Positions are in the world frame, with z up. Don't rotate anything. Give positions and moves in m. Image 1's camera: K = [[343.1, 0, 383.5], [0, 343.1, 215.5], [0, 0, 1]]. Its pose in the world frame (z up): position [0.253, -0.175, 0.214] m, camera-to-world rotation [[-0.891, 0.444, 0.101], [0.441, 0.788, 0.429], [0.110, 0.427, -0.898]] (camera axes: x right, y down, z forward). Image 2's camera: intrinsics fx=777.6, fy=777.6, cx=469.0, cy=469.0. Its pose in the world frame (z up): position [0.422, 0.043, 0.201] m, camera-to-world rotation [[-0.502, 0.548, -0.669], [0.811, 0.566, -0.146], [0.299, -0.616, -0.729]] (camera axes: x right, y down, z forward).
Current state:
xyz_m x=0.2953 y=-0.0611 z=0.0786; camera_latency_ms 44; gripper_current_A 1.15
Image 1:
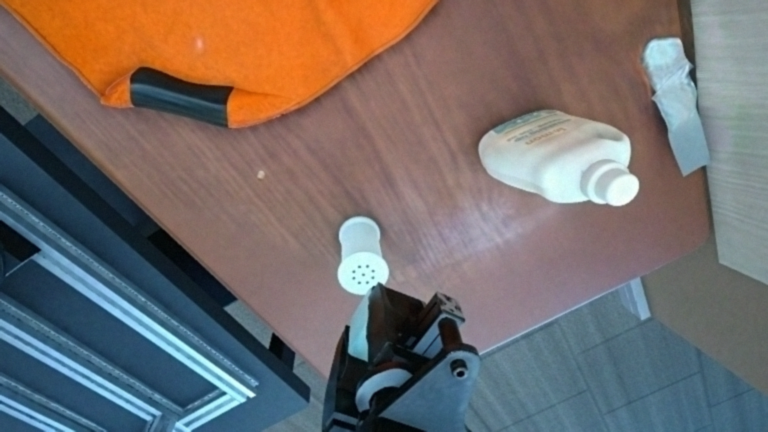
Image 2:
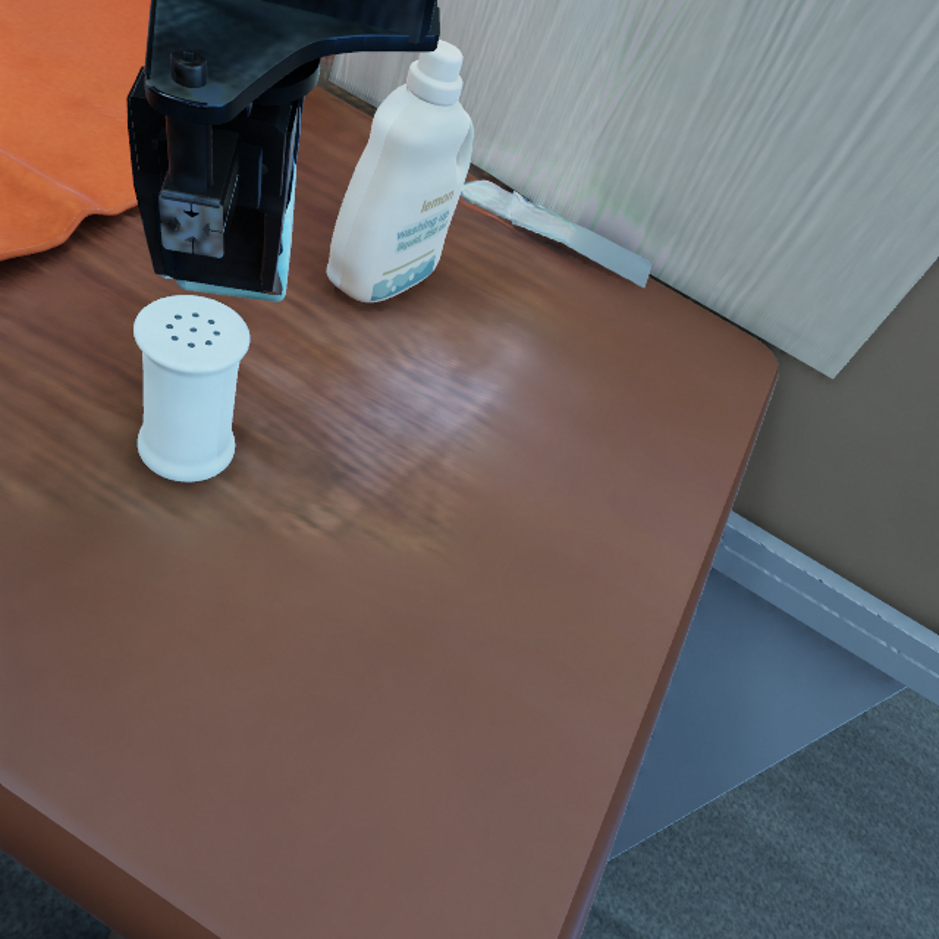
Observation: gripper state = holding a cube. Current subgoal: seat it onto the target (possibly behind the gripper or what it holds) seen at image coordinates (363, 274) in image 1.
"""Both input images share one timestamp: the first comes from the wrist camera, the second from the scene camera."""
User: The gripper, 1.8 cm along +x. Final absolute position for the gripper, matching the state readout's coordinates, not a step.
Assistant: x=0.3133 y=-0.0611 z=0.0786

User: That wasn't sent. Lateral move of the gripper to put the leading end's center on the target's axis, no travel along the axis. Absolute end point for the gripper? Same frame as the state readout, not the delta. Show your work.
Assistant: Now at x=0.2953 y=-0.0611 z=0.0786
Move by x=0.0042 y=-0.0087 z=0.0000
x: 0.2953 + 0.0042 = 0.2995
y: -0.0611 - 0.0087 = -0.0698
z: 0.0786 + 0.0000 = 0.0786
=> x=0.2995 y=-0.0698 z=0.0786
